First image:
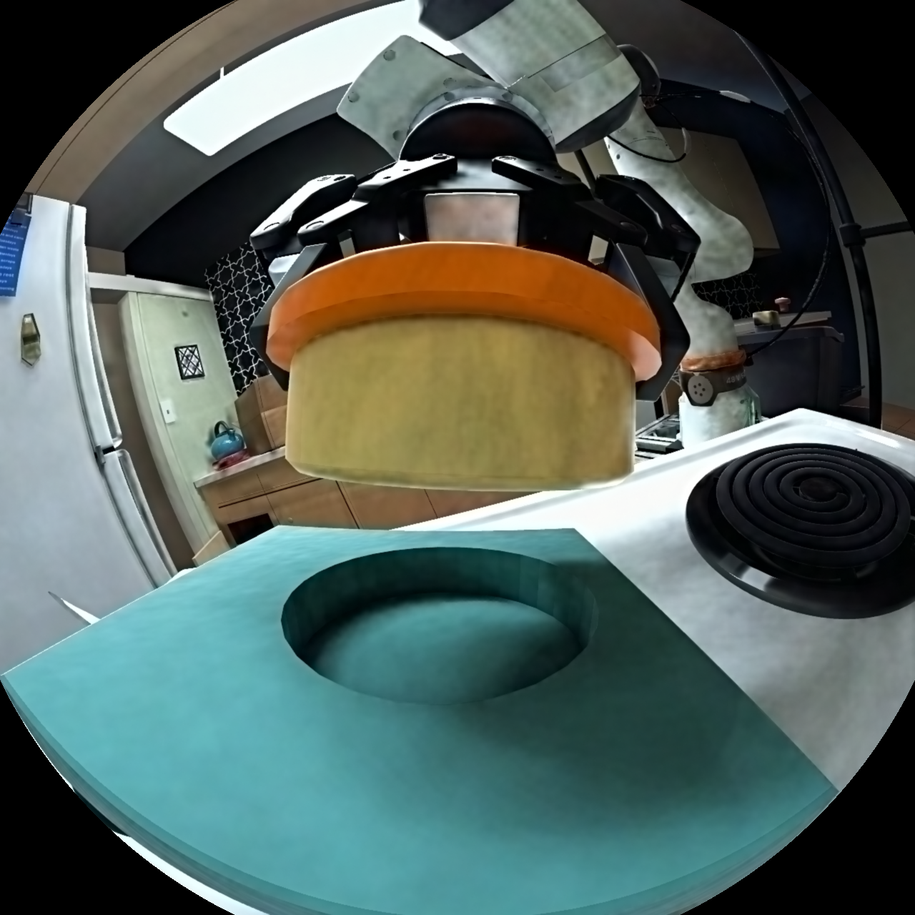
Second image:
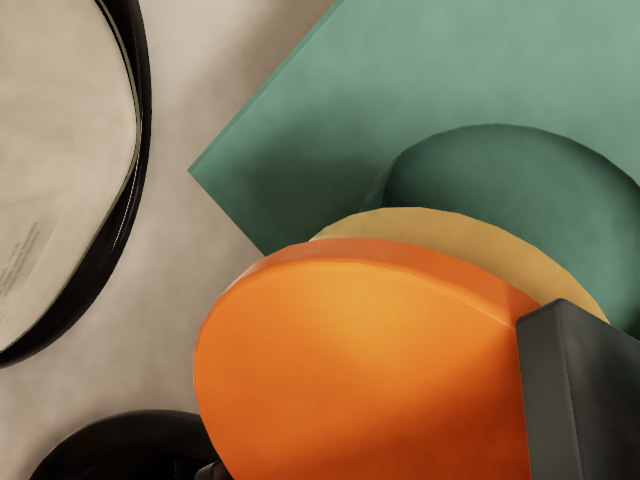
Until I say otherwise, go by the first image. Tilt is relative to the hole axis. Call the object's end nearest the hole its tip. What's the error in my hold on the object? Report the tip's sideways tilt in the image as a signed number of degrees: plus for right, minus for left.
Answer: -2.9°
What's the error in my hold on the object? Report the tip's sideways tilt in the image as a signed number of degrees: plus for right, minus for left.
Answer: -2.9°
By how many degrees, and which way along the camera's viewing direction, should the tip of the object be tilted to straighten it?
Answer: 2.5° away from the camera
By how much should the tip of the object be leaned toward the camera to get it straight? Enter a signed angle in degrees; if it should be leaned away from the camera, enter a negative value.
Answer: -2.5°
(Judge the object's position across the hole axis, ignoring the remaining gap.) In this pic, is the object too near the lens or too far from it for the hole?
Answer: Too near
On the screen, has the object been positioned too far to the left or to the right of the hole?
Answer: It has been positioned too far to the right.
